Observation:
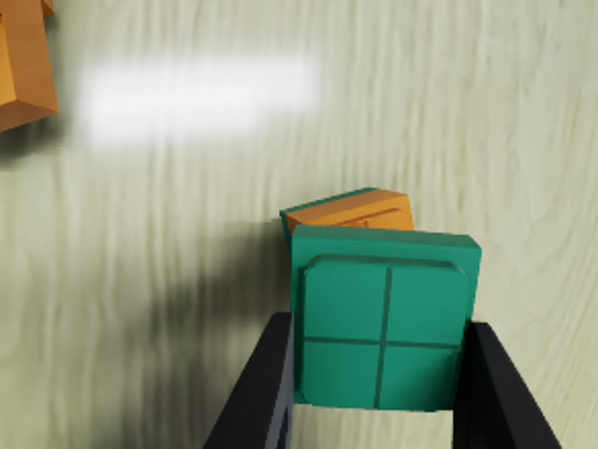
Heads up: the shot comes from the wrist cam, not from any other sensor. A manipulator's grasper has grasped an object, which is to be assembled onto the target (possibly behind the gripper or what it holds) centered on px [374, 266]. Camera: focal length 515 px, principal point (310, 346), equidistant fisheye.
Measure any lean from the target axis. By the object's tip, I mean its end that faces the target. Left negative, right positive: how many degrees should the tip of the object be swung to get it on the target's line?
-19°
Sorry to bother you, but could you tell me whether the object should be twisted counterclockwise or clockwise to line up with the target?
Counterclockwise
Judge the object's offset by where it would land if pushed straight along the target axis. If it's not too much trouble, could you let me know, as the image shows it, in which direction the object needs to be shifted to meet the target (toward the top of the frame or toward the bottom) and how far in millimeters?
Toward the bottom of the frame, 2 mm
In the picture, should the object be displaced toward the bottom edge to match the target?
Yes
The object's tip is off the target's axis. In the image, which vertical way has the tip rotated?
Up
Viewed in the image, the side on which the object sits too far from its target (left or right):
Left
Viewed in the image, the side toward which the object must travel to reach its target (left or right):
Right
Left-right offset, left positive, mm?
16 mm
